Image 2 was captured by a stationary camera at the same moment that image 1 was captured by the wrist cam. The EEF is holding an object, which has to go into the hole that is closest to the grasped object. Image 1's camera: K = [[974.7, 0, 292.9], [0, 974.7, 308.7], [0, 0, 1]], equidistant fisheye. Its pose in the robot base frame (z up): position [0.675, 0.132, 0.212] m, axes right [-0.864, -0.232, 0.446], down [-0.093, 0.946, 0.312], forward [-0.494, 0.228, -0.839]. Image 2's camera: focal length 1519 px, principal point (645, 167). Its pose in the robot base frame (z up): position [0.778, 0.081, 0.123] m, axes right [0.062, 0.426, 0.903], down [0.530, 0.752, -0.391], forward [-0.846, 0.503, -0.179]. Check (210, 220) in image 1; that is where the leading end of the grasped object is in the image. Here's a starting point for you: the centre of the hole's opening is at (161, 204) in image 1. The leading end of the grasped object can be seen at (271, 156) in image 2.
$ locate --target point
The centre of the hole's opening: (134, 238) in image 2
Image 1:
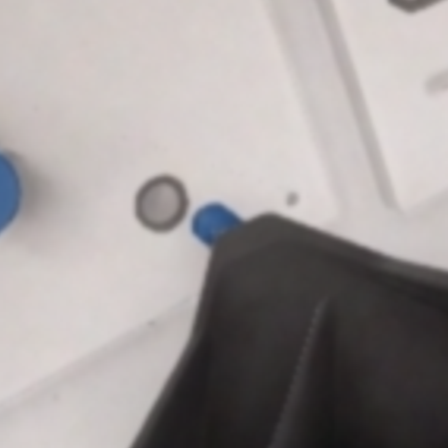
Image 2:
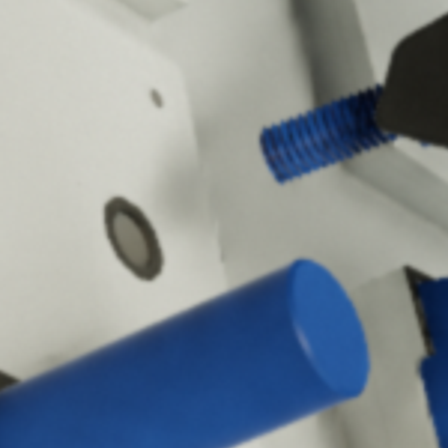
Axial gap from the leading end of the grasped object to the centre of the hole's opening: 23.7 mm
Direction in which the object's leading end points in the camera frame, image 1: [-0.51, -0.42, 0.75]
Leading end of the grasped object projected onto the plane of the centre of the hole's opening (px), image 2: (127, 222)
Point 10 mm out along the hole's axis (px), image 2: (194, 211)
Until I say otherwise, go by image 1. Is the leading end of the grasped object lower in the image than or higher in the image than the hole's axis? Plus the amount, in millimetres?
1.6 mm higher
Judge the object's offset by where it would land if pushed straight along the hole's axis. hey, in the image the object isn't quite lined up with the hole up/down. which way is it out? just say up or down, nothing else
up
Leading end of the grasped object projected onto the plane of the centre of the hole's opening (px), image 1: (170, 195)
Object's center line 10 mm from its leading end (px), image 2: (338, 130)
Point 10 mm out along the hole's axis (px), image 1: (177, 214)
